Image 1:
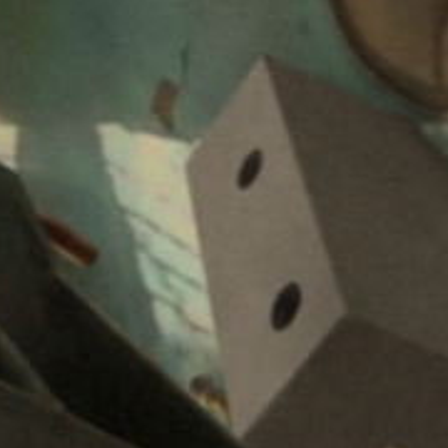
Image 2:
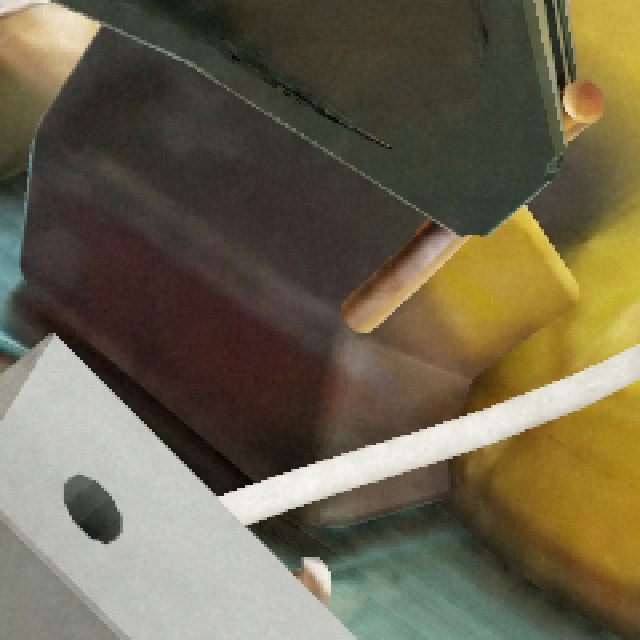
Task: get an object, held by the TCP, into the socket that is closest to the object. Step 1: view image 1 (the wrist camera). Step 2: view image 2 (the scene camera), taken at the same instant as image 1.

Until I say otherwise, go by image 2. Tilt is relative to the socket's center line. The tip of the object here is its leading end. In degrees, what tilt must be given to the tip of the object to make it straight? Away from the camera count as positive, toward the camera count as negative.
-14°
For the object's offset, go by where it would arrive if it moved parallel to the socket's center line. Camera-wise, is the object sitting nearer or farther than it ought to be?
farther
